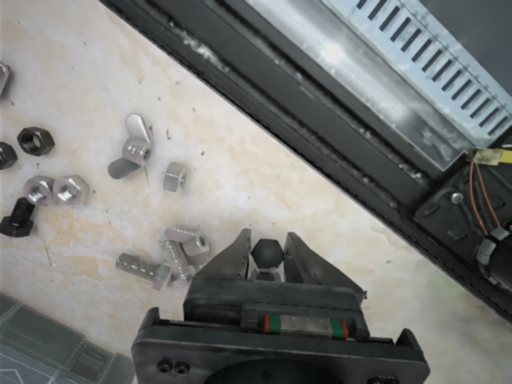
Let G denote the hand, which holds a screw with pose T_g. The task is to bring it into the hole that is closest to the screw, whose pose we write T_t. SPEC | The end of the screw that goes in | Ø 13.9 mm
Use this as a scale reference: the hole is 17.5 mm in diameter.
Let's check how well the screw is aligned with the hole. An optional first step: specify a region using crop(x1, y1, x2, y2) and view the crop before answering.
crop(230, 190, 340, 300)
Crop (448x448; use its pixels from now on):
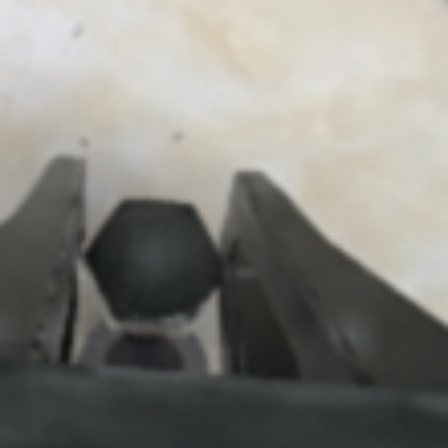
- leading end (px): [146, 311]
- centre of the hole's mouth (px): [144, 367]
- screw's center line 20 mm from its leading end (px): [151, 282]
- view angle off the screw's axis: 14.5°
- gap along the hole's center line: 28.4 mm
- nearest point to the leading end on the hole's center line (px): [157, 302]
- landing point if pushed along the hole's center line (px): [133, 376]
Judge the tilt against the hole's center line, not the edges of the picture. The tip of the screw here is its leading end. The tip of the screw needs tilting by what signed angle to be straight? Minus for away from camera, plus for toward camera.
+14.4°
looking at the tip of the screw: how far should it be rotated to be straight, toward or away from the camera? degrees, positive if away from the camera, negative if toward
-14.4°
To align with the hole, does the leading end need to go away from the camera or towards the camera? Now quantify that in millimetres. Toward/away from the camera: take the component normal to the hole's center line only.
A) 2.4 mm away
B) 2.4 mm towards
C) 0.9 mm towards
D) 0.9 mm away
A
